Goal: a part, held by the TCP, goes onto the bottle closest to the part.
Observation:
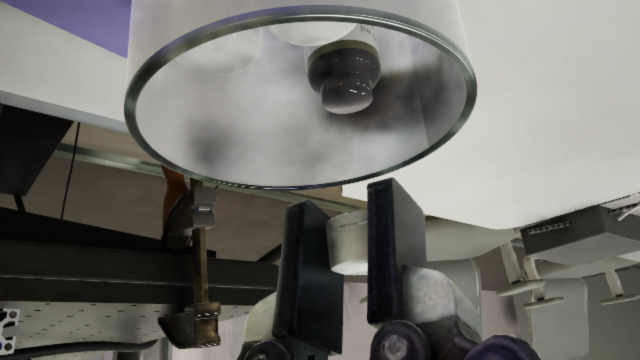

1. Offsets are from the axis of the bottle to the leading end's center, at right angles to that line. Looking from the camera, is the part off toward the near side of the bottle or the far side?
Far side
